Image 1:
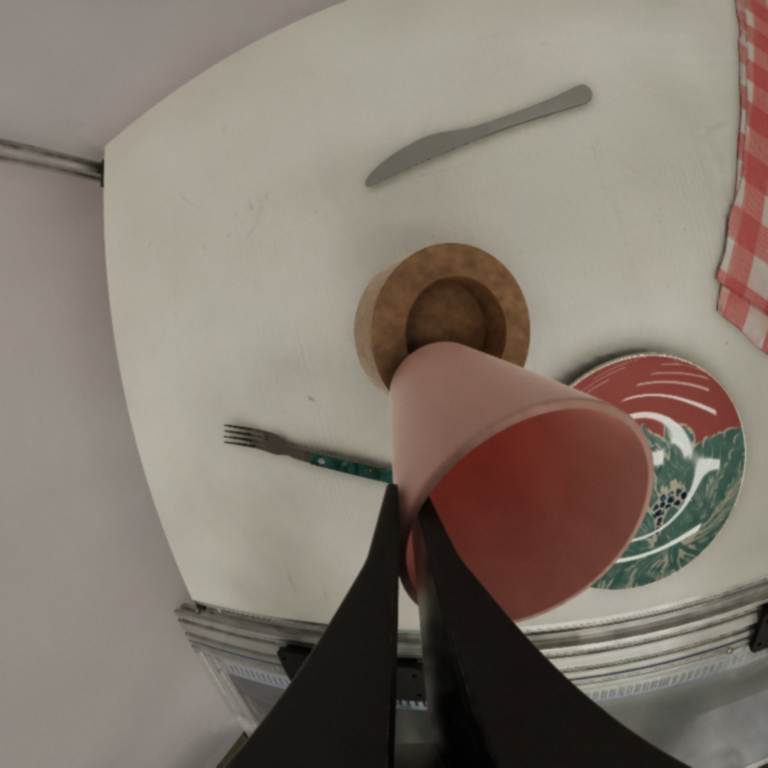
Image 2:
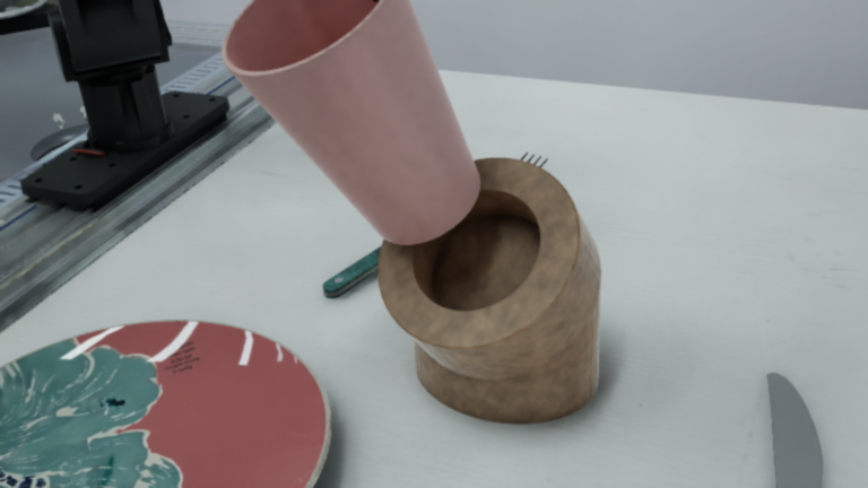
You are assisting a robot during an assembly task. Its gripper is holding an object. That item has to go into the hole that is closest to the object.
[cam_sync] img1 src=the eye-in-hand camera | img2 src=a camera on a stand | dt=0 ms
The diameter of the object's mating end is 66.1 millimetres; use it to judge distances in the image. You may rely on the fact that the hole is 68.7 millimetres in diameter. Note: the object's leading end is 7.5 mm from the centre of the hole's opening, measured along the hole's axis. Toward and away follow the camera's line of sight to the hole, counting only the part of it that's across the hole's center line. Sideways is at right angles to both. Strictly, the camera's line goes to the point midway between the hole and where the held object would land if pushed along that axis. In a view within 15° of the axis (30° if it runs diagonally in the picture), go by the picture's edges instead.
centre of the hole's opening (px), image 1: (459, 333)
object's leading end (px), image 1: (441, 392)
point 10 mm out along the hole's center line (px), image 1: (467, 334)
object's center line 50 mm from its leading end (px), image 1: (467, 429)
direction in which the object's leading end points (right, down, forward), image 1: [-0.11, -0.32, 0.94]
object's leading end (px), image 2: (427, 202)
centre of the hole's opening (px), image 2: (475, 248)
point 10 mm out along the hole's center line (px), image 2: (467, 239)
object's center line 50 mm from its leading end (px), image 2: (385, 133)
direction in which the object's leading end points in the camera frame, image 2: [0.42, 0.64, 0.64]
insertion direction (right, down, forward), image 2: [0.38, 0.46, 0.80]
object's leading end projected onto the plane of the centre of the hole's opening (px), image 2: (433, 209)
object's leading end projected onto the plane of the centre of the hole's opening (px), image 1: (436, 390)
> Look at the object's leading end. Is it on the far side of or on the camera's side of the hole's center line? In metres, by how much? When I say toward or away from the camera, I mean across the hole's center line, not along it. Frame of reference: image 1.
camera's side, 0.0064 m
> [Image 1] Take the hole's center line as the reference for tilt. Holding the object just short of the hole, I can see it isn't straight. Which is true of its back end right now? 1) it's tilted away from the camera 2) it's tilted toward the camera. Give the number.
2
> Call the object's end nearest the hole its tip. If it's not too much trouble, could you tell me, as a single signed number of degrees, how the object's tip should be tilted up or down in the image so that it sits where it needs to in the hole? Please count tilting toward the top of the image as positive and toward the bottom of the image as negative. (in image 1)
-11.3°
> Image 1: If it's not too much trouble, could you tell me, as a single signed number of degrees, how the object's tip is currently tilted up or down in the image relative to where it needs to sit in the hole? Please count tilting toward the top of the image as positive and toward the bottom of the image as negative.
+11.3°
